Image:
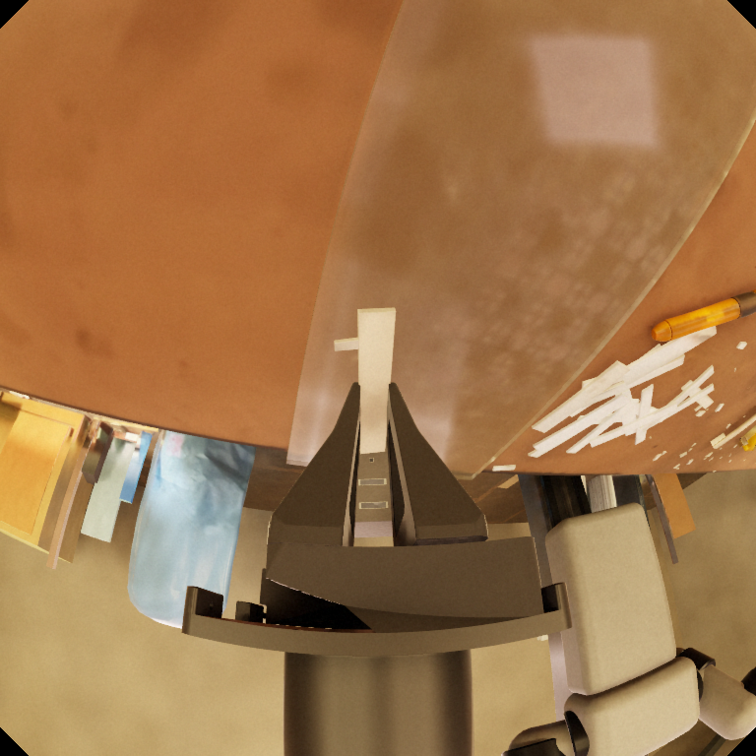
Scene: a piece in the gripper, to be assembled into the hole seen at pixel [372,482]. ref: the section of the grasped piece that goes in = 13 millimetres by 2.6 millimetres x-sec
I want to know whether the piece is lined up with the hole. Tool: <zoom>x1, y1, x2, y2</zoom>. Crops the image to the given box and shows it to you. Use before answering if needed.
<zoom>310, 380, 430, 500</zoom>
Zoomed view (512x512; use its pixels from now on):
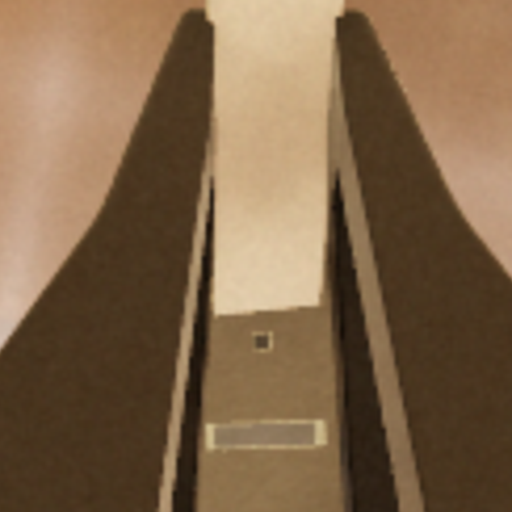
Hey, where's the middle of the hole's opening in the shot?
(265, 435)
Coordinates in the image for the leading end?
(266, 302)
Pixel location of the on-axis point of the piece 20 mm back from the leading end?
(267, 202)
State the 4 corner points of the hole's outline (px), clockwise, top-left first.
(214, 425), (316, 421), (317, 444), (214, 448)
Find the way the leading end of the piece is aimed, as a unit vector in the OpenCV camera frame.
[-0.02, 0.72, 0.70]
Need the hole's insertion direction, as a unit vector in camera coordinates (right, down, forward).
[-0.01, 0.65, 0.76]
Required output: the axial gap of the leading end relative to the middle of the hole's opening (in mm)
26.1 mm
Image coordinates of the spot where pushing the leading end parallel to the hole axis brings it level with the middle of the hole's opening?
(266, 395)
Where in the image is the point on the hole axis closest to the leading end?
(265, 346)
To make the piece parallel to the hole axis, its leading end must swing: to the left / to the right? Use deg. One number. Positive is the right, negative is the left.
0
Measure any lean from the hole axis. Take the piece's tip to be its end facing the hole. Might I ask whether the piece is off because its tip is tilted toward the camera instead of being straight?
Yes
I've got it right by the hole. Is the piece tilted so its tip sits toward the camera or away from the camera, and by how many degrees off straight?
Tip toward the camera, 5°
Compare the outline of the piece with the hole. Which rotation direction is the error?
Counterclockwise
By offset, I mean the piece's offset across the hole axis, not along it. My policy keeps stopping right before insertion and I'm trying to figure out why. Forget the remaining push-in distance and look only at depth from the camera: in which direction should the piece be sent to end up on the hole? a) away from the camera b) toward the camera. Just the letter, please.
b
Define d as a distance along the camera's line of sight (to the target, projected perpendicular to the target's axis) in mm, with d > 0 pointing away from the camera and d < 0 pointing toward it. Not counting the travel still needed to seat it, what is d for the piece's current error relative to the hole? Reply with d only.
6.0
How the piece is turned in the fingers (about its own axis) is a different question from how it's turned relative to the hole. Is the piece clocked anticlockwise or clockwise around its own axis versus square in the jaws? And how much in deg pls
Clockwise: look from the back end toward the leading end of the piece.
anticlockwise, 6 degrees
